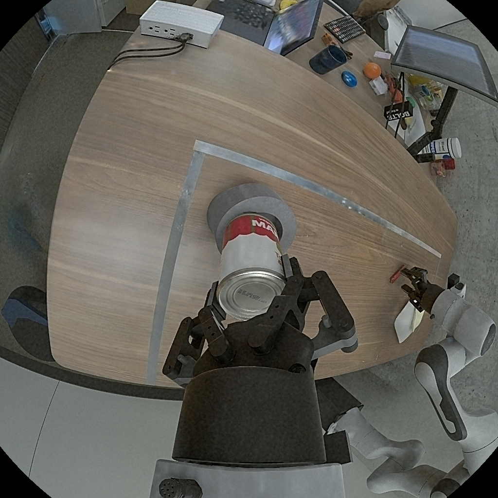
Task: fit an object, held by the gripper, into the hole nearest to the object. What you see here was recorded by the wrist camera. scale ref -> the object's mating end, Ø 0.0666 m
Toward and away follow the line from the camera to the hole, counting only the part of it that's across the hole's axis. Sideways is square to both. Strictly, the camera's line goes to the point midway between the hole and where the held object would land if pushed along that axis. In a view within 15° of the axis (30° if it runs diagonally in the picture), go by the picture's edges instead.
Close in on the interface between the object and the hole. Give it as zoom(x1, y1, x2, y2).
zoom(200, 160, 340, 300)
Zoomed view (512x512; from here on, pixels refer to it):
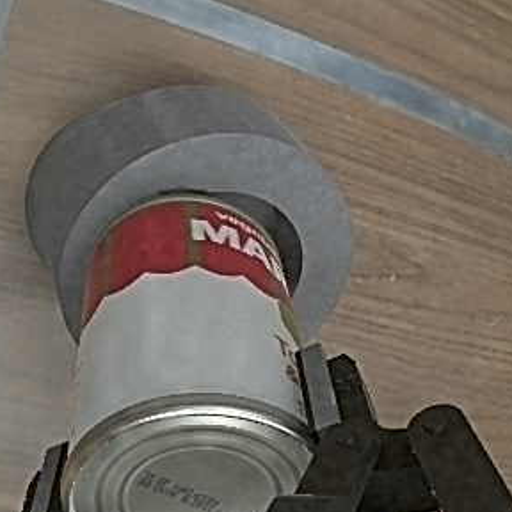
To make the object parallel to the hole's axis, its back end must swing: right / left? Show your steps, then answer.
Leading end at (184, 280)
50 mm back along its center line: (190, 374)
If it were straight, that would be at (225, 374)
The difference has a component of 31.6 px left
At about 3.46 px/mm, that's 31.6 / 3.46 = 9.1 mm
Its back end leans asin(9.1 / 50) = 10° that way, so its leading end points right
=> Right
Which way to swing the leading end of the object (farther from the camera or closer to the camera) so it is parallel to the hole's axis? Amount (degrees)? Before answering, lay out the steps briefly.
Leading end at (184, 280)
50 mm back along its center line: (190, 374)
If it were straight, that would be at (225, 374)
The difference has a component of 12.3 px closer to the camera
At about 2.52 px/mm, that's 12.3 / 2.52 = 4.9 mm
Its back end leans asin(4.9 / 50) = 6° that way, so its leading end points farther from the camera
=> Closer, 6 degrees
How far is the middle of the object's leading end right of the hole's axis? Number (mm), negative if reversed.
-9.5
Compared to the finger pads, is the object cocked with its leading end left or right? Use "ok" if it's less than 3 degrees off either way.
ok
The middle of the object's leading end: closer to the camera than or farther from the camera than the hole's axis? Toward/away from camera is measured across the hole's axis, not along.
Closer
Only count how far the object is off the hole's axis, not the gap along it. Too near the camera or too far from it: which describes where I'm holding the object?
Too near the camera.
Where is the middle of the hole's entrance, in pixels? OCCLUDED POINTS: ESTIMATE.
(212, 276)
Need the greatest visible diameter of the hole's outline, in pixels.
190 px
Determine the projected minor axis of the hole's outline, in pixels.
154 px
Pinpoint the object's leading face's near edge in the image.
(146, 199)
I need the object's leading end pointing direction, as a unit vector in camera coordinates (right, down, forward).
[-0.03, -0.58, 0.81]
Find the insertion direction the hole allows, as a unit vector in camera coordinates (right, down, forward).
[-0.24, -0.59, 0.77]
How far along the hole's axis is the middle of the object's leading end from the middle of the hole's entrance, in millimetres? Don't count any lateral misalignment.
7.8 mm
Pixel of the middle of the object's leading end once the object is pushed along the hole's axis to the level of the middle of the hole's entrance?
(178, 268)
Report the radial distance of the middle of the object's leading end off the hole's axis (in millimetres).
13.4 mm
